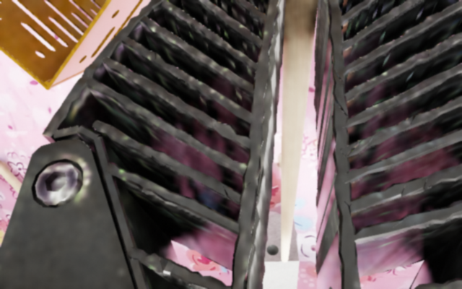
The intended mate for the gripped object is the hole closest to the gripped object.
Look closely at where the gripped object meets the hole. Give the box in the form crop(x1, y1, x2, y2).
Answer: crop(240, 189, 340, 289)
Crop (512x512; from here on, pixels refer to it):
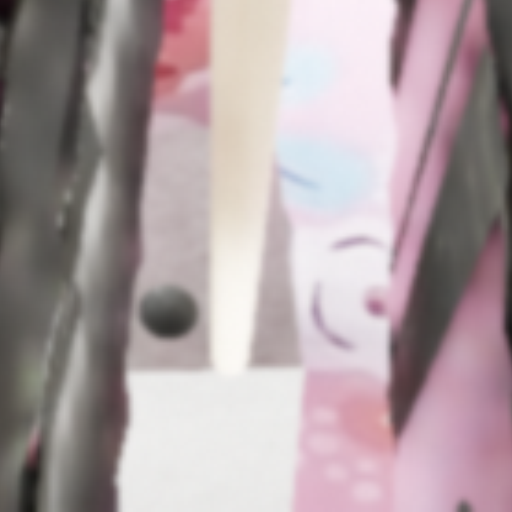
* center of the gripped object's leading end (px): (229, 359)
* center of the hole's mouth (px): (168, 311)
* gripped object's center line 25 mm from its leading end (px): (233, 296)
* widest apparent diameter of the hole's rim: 61 px
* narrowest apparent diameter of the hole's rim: 54 px
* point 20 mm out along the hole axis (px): (167, 223)
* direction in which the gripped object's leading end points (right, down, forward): [0.10, 0.52, 0.85]
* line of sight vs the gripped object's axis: 14.9°
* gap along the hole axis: 3.2 mm
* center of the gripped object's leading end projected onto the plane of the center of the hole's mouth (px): (228, 372)
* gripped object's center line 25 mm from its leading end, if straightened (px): (233, 246)

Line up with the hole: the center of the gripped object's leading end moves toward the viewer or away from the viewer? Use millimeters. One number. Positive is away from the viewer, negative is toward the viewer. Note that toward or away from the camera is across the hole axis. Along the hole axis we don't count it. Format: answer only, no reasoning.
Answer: 7.6

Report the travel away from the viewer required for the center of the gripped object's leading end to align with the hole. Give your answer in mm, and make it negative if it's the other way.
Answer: 7.6

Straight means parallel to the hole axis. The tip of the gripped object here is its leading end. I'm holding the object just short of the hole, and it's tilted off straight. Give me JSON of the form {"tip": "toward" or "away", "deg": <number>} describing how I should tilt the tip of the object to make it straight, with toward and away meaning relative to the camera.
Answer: {"tip": "toward", "deg": 13.4}

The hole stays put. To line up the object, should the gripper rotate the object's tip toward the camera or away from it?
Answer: Rotate the tip 13.4° toward the camera.
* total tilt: 13.4°
